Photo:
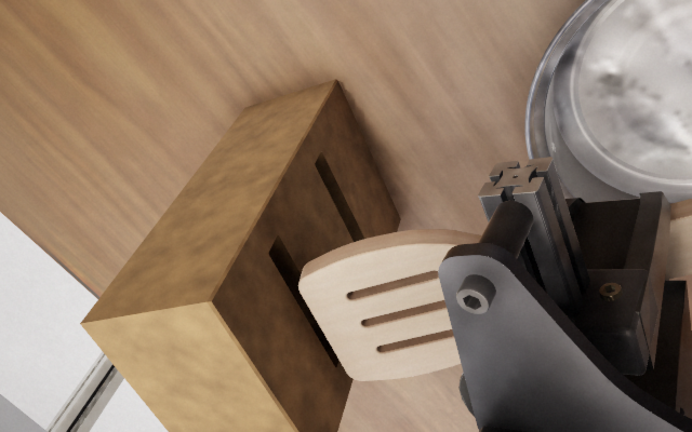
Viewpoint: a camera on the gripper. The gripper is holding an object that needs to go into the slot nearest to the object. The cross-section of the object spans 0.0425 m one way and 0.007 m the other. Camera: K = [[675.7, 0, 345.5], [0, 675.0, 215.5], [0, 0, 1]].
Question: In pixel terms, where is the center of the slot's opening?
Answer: (308, 304)
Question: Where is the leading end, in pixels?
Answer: (325, 326)
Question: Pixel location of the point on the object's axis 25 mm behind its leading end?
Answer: (412, 304)
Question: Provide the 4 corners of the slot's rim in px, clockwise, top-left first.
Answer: (278, 234), (343, 348), (336, 368), (268, 253)
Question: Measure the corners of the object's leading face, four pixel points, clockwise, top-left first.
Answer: (298, 267), (352, 363), (349, 381), (294, 283)
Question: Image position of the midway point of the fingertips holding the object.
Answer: (617, 255)
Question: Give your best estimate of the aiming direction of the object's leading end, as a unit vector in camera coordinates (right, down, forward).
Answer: [-0.91, 0.27, 0.31]
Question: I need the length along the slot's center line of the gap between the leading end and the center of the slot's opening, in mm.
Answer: 5.2
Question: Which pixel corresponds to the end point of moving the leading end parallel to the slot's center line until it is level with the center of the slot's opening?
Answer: (308, 328)
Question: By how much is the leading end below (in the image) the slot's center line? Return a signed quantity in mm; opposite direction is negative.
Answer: 6.5
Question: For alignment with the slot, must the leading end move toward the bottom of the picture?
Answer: No
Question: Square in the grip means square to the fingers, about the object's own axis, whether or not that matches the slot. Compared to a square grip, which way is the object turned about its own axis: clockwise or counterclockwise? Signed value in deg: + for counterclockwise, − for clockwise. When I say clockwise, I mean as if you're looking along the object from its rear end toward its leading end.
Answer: 0.8
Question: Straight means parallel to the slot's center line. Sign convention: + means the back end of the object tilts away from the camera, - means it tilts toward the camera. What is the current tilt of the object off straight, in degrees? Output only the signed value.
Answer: +6.1
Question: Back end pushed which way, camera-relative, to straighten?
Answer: Toward the camera.
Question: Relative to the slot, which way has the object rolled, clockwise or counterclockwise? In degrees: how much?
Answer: 1.1° clockwise
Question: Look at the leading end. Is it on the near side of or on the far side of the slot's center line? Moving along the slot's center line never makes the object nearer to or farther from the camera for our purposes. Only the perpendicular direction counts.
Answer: Near side
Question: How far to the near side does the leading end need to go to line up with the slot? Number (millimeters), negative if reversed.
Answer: -1.9
